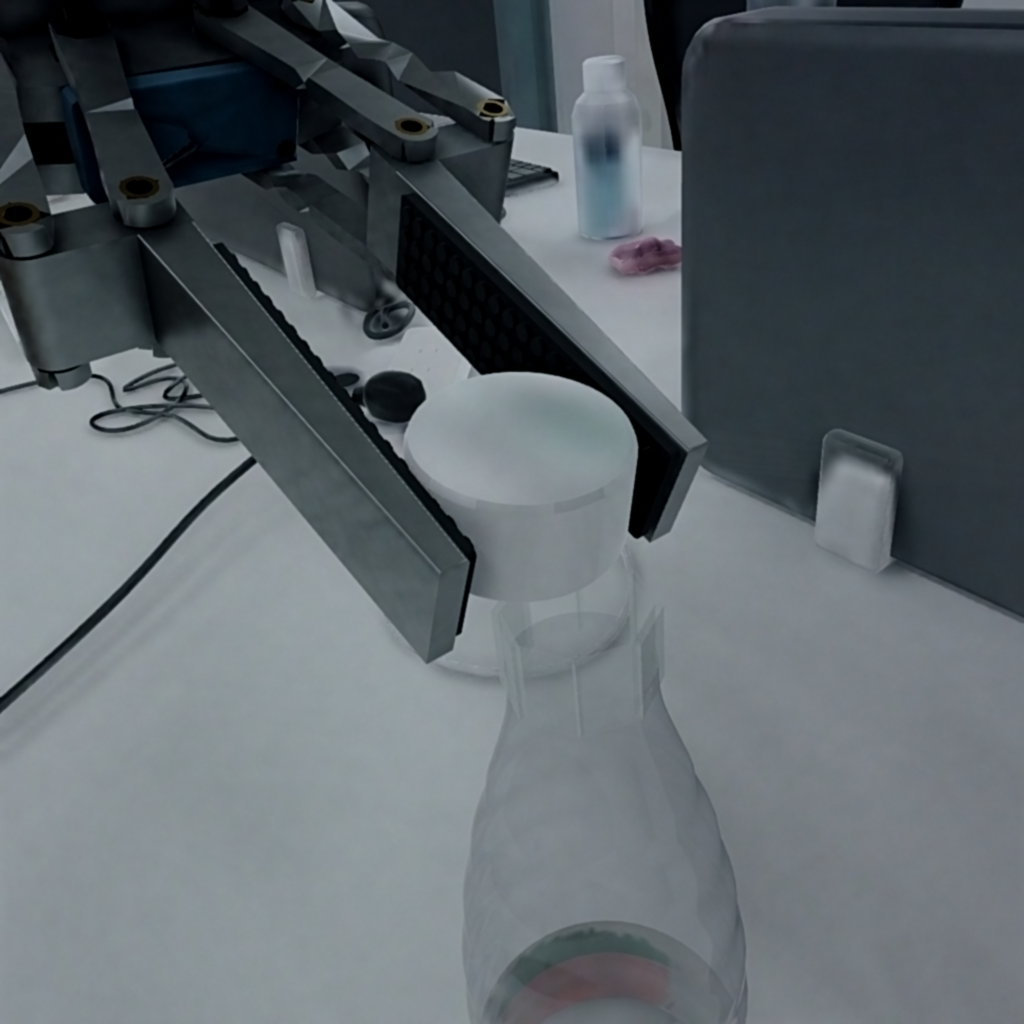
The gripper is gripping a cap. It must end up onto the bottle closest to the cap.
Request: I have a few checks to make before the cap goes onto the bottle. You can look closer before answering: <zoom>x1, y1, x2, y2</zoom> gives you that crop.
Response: <zoom>170, 200, 700, 730</zoom>
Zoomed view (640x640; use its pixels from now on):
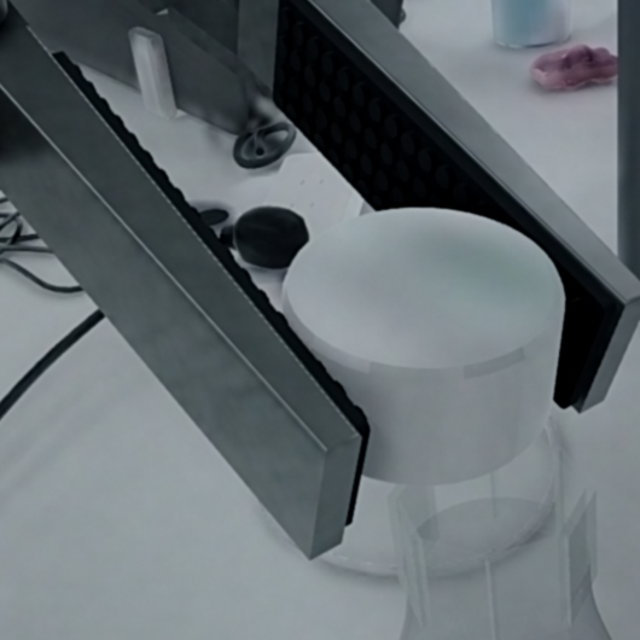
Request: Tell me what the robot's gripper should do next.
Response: Tilt the cap's top 7° to the left and 8° further from the camera, pivoting on its lower end. Shift the cap 8.0 mm to the right. Then guide it straight on.
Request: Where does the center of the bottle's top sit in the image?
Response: (490, 491)
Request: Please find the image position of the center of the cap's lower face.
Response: (420, 399)
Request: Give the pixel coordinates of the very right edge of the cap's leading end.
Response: (548, 397)
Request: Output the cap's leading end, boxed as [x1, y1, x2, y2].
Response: [291, 320, 548, 492]
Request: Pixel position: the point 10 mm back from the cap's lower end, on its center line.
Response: (422, 337)
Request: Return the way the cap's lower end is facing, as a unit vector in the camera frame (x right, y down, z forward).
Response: [-0.02, 0.76, 0.65]
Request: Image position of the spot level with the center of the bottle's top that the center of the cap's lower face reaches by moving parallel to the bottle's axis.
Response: (431, 496)
